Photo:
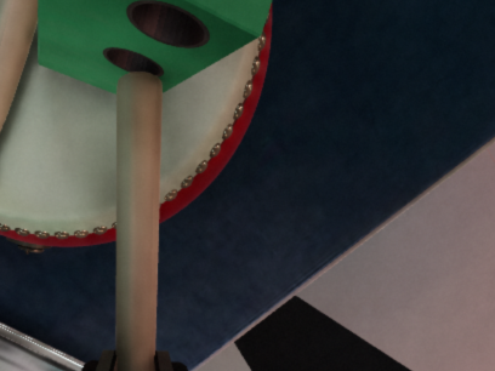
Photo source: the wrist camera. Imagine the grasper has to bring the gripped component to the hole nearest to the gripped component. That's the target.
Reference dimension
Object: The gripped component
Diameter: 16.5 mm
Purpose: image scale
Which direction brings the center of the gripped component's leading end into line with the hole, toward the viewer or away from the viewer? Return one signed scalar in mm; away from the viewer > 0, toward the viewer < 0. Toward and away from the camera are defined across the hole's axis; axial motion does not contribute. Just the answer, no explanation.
-3.1
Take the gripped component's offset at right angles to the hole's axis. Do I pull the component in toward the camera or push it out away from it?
Pull it in toward the camera, 3.1 mm.
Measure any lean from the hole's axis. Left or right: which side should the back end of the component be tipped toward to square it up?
Left
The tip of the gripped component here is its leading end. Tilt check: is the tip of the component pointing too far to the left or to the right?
left
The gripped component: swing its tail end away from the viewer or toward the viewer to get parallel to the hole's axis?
Away
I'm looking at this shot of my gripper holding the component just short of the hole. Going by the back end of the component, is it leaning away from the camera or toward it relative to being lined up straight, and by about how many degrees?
Toward the camera, 3°
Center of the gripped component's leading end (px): (139, 76)
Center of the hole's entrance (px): (133, 63)
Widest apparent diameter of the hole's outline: 57 px
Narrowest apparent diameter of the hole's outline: 18 px
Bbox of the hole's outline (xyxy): [106, 49, 160, 75]
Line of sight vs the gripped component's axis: 72°
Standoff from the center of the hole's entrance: 2.4 mm
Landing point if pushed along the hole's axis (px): (141, 69)
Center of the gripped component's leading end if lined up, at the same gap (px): (131, 70)
